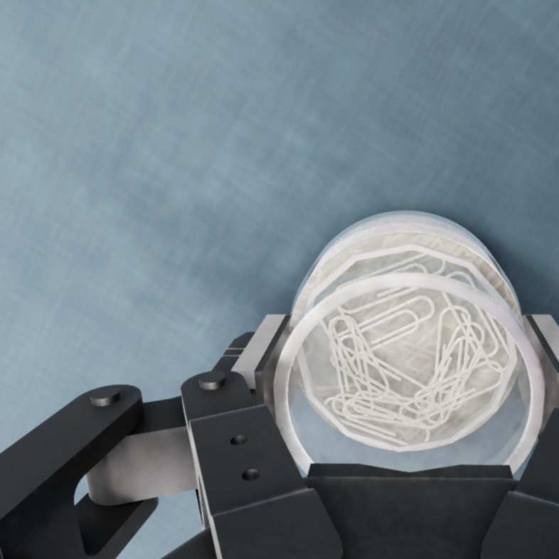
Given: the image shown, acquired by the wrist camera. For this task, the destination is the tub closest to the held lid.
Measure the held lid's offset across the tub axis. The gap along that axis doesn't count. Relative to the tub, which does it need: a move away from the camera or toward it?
toward

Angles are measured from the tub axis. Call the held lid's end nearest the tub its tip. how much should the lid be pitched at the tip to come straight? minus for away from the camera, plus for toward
-2°

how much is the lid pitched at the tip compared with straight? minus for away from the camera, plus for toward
+2°
